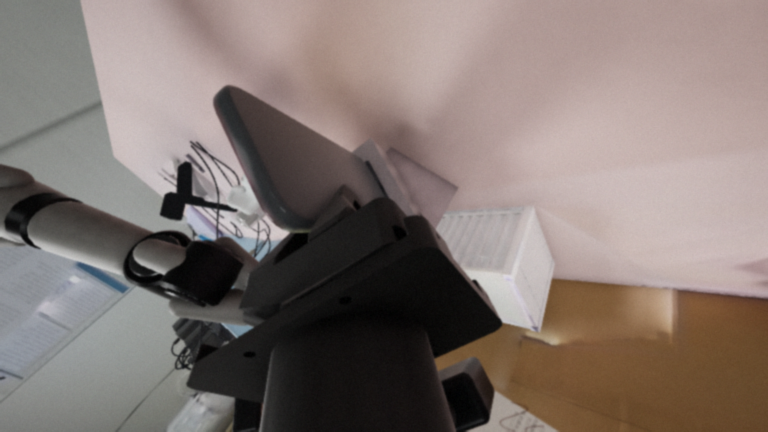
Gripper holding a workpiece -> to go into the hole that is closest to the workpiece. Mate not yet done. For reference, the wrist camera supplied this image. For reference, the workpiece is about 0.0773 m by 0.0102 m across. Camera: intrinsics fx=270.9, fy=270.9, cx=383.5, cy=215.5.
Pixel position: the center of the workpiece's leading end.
(377, 192)

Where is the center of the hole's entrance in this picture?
(379, 192)

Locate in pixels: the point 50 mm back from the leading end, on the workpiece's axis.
(357, 186)

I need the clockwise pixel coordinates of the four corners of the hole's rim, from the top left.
(359, 165), (368, 159), (401, 221), (391, 227)

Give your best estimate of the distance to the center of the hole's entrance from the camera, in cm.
27.7 cm

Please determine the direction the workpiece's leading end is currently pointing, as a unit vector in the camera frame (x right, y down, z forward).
[0.32, 0.03, 0.95]

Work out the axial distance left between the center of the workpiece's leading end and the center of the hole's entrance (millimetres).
6.2 mm

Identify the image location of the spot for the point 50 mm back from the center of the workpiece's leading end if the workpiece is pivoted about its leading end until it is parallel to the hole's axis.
(352, 176)

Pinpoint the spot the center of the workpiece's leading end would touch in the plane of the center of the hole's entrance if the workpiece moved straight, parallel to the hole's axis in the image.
(380, 194)

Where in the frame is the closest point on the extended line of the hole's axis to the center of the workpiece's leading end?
(376, 190)

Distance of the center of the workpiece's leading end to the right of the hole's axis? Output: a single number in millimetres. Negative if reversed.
+0.8

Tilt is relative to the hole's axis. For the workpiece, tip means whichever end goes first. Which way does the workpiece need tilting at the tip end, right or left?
Right

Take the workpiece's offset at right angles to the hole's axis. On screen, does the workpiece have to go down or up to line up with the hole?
Up

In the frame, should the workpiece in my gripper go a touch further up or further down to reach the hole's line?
up

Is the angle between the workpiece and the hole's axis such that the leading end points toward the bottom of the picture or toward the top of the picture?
Up

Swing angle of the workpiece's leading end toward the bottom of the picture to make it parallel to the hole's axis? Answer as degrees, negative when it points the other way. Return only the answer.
+10
